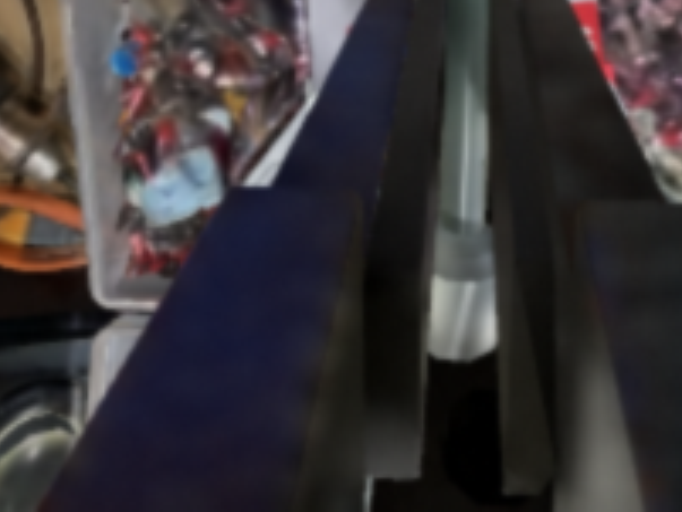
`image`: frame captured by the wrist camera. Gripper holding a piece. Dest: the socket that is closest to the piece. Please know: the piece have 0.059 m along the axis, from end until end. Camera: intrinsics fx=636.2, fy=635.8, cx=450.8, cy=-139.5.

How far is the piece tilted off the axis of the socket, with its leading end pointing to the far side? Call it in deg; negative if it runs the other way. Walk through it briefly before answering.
Leading end at (454, 333)
30 mm back along its center line: (468, 70)
If it were straight, that would be at (468, 89)
The difference has a component of 21.6 px to the far side
At about 5.05 px/mm, that's 21.6 / 5.05 = 4.3 mm
Its rear end leans asin(4.3 / 30) = 8° that way, so its leading end points to the near side
Answer: -8

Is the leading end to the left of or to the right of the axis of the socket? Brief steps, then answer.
Leading end at (454, 333), socket at (494, 442)
Gap along the axis ≈ 20.5 mm
Pushed straight in, it lands at (446, 479)
Its miss has a component of 45.8 px left
Scale that way ≈ 8.34 px/mm
Offset = 45.8 / 8.34 = 5.5 mm
Answer: left

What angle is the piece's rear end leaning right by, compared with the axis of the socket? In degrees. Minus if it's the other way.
-1

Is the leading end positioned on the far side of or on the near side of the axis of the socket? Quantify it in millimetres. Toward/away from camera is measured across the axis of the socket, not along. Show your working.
Leading end at (454, 333), socket at (494, 442)
Gap along the axis ≈ 20.5 mm
Pushed straight in, it lands at (446, 479)
Its miss has a component of 43.3 px to the near side
Scale that way ≈ 9.21 px/mm
Offset = 43.3 / 9.21 = 4.7 mm
Answer: near side, 4.7 mm
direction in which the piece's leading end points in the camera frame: [-0.05, 1.00, 0.05]
